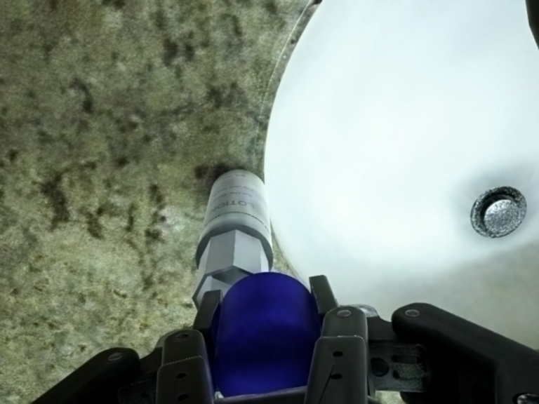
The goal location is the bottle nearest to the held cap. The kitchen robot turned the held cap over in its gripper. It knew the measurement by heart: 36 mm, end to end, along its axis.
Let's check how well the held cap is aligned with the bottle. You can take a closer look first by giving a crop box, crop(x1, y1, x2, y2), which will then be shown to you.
crop(130, 154, 380, 404)
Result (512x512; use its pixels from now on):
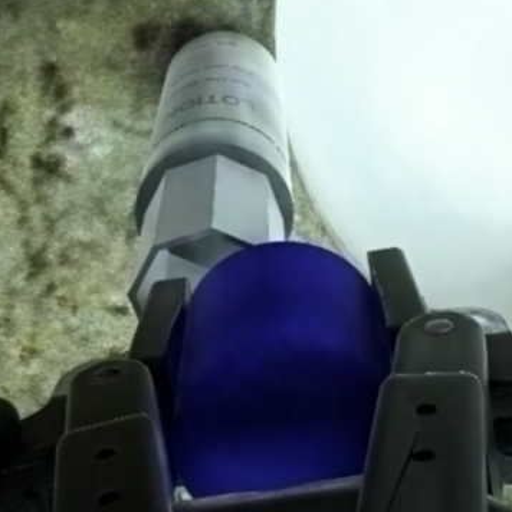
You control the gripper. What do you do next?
Move the held cap 14 mm left and 1 mm to the near side. Then push it straight on.
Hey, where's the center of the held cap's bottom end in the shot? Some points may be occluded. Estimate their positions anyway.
[283, 328]
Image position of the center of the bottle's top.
[208, 299]
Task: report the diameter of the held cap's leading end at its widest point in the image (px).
197
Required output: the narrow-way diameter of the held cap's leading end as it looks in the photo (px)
168
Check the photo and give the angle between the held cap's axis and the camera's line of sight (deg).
34
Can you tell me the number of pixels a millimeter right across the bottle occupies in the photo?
5.3
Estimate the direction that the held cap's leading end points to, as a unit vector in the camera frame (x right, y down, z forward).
[-0.02, -0.34, 0.94]
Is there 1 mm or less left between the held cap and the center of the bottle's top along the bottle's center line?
No
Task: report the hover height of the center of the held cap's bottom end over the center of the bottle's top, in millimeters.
8
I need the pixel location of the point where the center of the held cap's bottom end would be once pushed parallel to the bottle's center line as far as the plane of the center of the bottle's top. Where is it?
[281, 304]
